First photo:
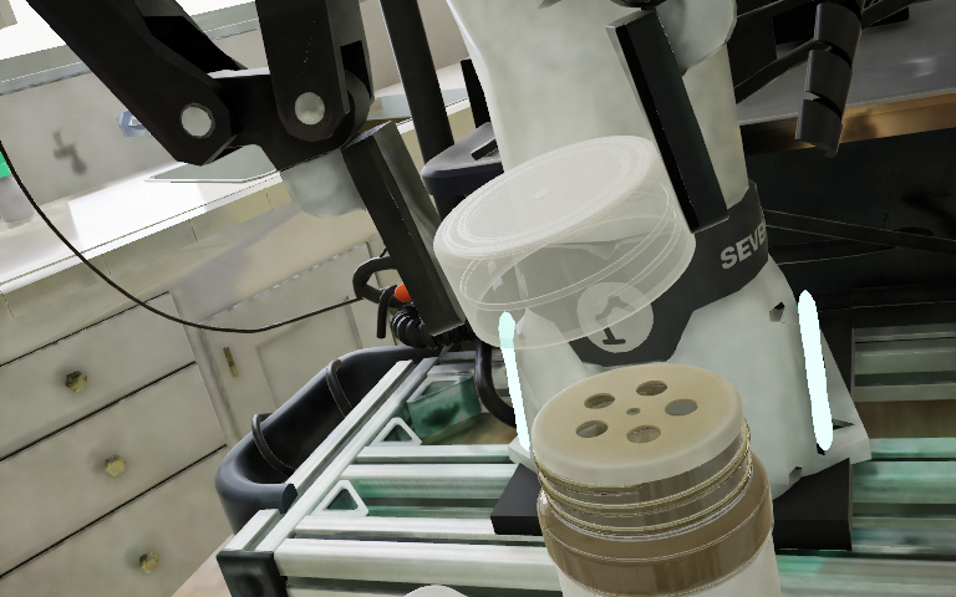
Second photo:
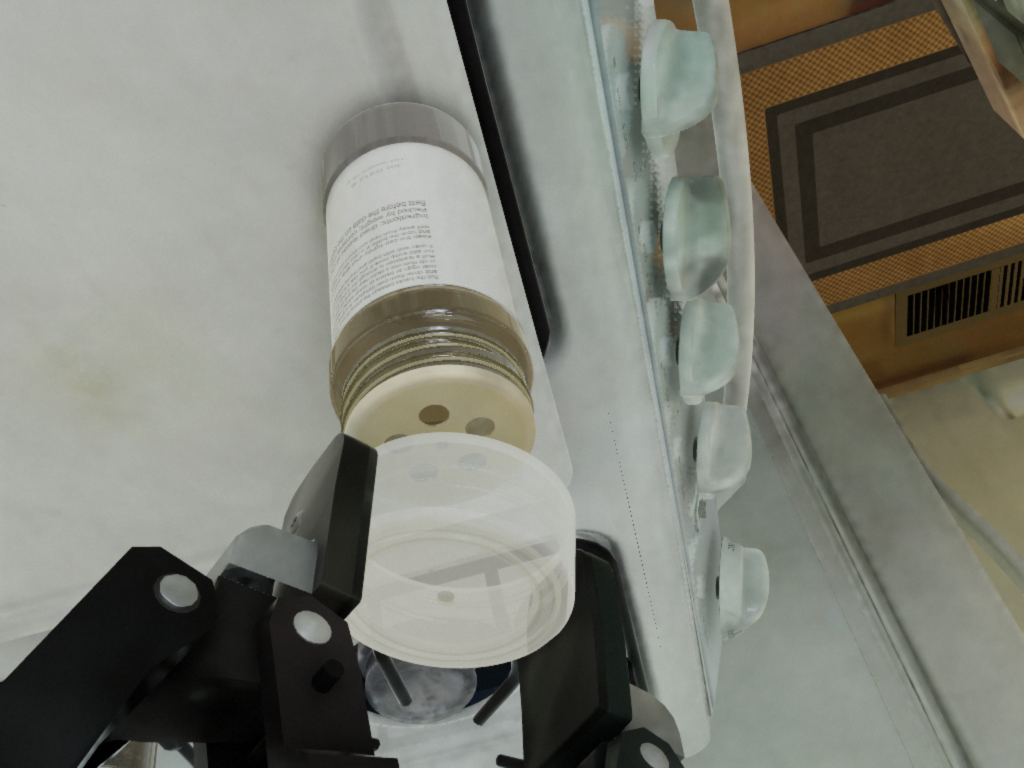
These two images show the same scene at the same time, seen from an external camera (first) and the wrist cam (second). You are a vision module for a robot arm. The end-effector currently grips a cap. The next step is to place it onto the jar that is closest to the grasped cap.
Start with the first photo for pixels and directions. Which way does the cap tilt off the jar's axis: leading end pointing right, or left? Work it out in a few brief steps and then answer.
Leading end at (579, 277)
10 mm back along its center line: (559, 231)
If it were straight, that would be at (568, 227)
The difference has a component of 9.5 px left
At about 5.57 px/mm, that's 9.5 / 5.57 = 1.7 mm
Its back end leans asin(1.7 / 10) = 10° that way, so its leading end points right
=> Right

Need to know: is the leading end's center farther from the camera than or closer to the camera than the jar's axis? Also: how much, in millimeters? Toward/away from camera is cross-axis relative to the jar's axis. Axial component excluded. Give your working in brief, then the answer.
The first photo: leading end at (579, 277), jar at (632, 410)
The second photo: leading end at (454, 517), jar at (441, 445)
Let g be the gap along the axis, d the offset away from the first photo's camera, and s the offset to the right in the first photo
s ≈ -4.2 mm
In the first photo it looks 25.6 mm out along the axis: 0.88 g + 0.48 d + 0.01 s = 25.6
In the second photo it looks 13.2 mm out along the axis: 0.72 g - 0.55 d + 0.42 s = 13.2
Solving: g = 25.7 mm, d = 6.4 mm
=> 6.4 mm farther

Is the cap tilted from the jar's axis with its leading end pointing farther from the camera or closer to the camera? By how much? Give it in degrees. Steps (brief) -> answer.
Leading end at (579, 277)
10 mm back along its center line: (559, 231)
If it were straight, that would be at (568, 227)
The difference has a component of 1.6 px closer to the camera
At about 1.6 px/mm, that's 1.6 / 1.6 = 1.0 mm
Its back end leans asin(1.0 / 10) = 6° that way, so its leading end points farther from the camera
=> 6 degrees farther
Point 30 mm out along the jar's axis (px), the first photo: (600, 262)
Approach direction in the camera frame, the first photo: [0.25, 0.91, 0.34]
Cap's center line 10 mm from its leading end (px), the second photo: (449, 561)
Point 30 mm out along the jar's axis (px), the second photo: (458, 562)
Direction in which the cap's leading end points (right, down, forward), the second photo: [0.05, -0.67, 0.74]
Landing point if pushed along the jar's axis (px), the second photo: (440, 418)
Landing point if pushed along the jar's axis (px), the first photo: (607, 399)

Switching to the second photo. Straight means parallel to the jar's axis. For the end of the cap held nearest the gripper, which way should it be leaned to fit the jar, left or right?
right

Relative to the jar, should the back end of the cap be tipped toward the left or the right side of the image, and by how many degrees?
Toward the right side, 11 degrees
